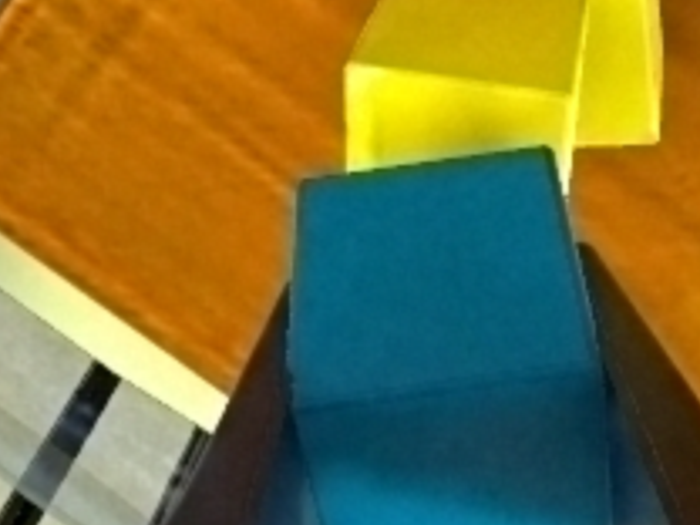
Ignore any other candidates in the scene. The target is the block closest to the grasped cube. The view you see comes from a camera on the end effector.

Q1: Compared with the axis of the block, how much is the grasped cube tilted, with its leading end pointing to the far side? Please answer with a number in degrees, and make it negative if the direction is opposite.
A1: -4.8
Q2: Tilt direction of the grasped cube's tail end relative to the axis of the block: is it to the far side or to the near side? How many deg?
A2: Far side, 4.8 degrees
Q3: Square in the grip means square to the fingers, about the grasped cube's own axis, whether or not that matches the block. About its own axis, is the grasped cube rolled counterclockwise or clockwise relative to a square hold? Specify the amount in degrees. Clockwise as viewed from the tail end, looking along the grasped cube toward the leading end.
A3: Counterclockwise, 1.2 degrees
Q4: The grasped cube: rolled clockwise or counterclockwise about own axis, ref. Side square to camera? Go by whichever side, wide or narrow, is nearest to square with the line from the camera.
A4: Counterclockwise
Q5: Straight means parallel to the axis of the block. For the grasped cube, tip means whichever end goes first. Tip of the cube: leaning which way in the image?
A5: Left
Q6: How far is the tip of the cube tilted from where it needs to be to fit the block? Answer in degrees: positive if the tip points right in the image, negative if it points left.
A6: -15.9°
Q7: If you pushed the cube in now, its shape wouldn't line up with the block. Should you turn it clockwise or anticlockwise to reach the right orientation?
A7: Turn it clockwise.
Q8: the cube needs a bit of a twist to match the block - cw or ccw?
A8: cw
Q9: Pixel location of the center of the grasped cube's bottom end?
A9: (439,250)
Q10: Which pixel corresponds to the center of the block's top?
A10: (453,181)
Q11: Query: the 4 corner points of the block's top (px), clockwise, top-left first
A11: (342,64), (576,92), (558,293), (344,261)
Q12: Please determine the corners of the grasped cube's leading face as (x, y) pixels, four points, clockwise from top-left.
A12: (294,175), (552,139), (568,317), (339,348)
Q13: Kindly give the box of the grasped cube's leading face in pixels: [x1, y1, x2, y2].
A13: [294, 139, 568, 348]
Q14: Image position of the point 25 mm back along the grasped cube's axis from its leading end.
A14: (457,443)
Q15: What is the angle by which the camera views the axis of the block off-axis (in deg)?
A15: 37.2 degrees
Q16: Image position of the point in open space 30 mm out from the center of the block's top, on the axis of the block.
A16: (404,351)
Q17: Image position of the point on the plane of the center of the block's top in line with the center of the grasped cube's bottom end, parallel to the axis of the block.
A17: (458,181)
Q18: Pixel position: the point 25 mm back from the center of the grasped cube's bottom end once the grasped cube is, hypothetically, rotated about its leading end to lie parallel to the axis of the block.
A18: (393,416)
